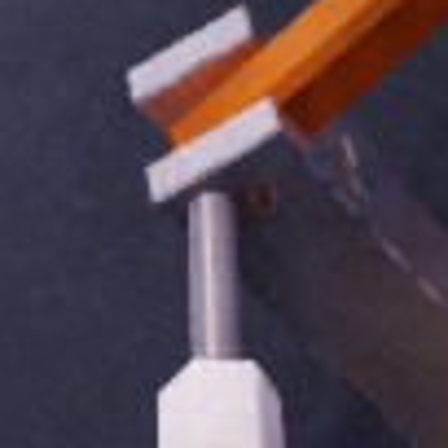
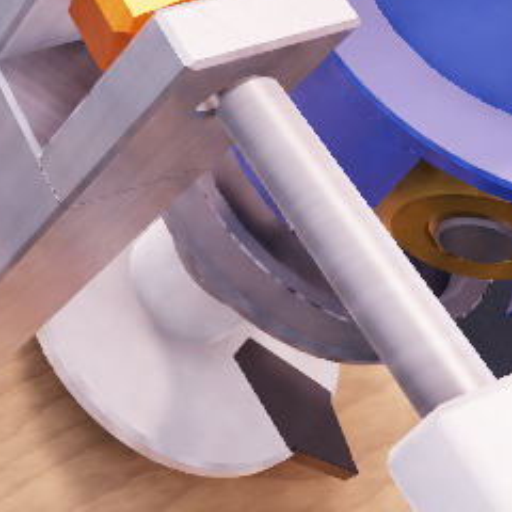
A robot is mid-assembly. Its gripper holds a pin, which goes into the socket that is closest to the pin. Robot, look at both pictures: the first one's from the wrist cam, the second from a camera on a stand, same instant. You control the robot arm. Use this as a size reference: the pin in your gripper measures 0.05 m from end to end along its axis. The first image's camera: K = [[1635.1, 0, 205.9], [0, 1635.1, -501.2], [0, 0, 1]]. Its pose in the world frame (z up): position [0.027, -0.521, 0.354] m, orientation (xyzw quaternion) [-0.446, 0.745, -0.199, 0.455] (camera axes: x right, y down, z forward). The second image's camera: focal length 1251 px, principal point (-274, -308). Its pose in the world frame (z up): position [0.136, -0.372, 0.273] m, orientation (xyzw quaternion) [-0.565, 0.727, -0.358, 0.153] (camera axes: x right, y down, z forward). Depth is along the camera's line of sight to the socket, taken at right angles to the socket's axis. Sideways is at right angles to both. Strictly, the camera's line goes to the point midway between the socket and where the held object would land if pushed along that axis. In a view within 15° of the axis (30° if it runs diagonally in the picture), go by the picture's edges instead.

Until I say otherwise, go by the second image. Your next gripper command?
Tilt the pin's back end 3.1° to the left and 11.1° away from the viewer, pivoting on its leading end. Move the pin 1.3 mm to the left and 6.7 mm away from the viewer. Then push it straight in.
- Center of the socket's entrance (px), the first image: (251, 203)
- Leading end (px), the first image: (211, 204)
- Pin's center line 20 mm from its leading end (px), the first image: (216, 335)
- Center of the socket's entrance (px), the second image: (227, 96)
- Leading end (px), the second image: (241, 91)
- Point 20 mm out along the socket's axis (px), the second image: (363, 315)
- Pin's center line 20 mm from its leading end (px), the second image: (394, 308)
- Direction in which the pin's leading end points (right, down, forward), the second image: [-0.27, -0.58, 0.77]
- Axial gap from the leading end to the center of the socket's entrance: 1.8 mm
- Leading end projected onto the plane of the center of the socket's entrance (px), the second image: (229, 73)
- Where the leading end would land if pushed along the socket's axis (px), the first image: (208, 193)
